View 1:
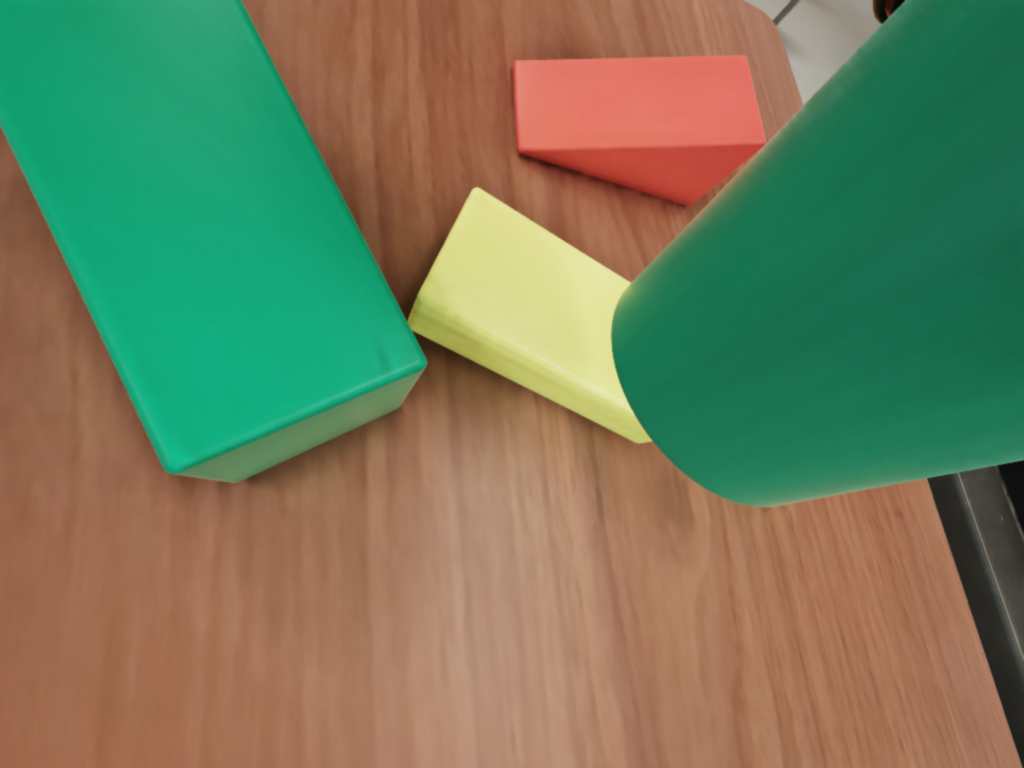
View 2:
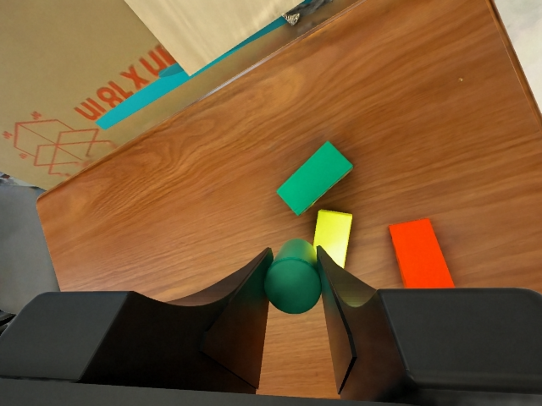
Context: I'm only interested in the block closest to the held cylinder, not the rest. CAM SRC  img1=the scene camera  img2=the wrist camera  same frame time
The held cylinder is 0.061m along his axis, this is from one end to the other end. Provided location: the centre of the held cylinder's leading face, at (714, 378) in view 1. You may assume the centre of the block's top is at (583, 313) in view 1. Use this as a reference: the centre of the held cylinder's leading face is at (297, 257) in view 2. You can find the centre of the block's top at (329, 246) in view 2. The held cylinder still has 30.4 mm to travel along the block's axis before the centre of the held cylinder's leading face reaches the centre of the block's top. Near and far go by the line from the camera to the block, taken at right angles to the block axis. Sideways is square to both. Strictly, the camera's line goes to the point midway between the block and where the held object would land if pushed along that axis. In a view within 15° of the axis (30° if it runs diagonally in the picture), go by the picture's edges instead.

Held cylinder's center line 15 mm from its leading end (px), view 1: (851, 303)
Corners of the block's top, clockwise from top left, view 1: (475, 181), (704, 325), (685, 439), (414, 297)
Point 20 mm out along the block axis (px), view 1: (652, 263)
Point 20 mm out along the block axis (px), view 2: (327, 253)
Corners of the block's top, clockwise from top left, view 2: (318, 210), (352, 215), (341, 284), (308, 275)
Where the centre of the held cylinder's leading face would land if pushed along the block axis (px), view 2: (304, 247)
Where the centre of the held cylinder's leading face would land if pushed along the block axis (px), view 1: (577, 420)
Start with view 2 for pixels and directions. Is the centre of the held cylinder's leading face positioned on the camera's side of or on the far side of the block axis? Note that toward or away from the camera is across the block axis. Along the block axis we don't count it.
Far side
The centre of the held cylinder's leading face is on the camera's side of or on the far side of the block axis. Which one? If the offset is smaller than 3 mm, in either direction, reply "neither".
Far side
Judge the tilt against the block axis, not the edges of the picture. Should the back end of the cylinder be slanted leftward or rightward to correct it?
It should be slanted leftward.
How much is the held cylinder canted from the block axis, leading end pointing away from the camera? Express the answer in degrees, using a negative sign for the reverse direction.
7
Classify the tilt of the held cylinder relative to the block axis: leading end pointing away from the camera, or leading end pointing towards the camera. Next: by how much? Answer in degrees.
7° away
